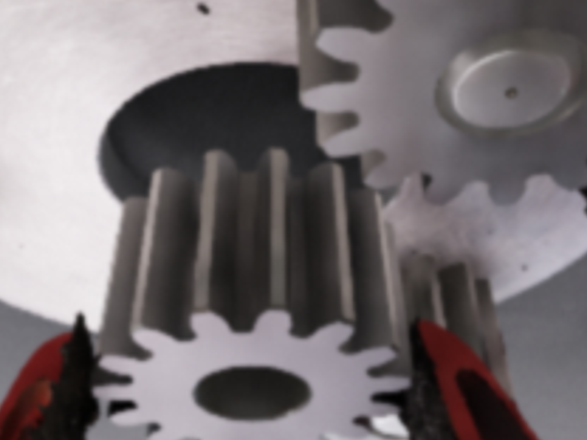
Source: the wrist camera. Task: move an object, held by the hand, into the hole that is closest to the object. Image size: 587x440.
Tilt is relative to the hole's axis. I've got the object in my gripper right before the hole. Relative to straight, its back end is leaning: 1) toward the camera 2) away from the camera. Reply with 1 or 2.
1
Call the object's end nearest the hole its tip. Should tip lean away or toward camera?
toward
